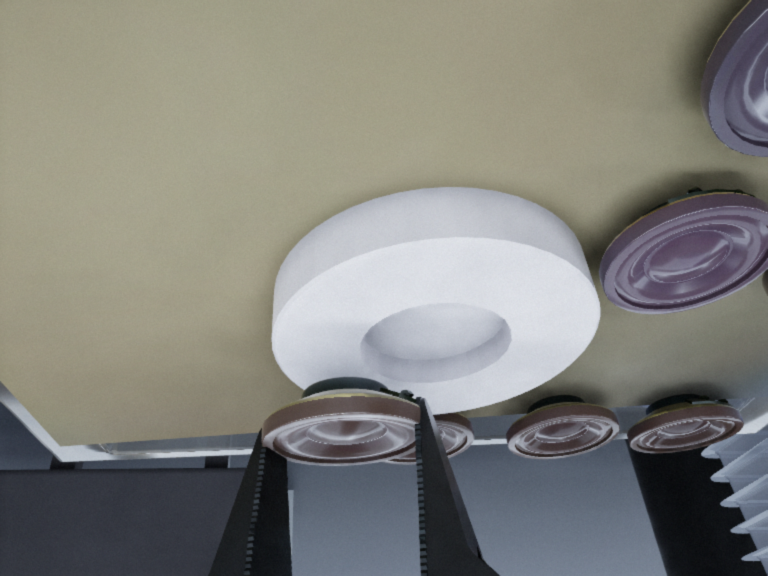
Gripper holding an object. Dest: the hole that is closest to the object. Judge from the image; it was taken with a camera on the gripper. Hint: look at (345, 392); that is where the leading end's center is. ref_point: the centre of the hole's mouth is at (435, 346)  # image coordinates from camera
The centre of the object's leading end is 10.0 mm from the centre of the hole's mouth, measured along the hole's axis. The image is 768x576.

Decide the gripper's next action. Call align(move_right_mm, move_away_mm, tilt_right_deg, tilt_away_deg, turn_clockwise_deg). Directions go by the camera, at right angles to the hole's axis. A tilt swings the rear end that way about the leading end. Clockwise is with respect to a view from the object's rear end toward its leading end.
align(19.6, 1.6, 0, -5, 0)
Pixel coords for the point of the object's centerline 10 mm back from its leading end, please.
(347, 440)
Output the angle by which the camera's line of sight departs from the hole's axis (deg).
59.3
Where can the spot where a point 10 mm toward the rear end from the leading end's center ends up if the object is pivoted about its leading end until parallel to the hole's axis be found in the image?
(347, 438)
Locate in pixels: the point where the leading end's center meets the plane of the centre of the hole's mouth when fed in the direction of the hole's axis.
(344, 350)
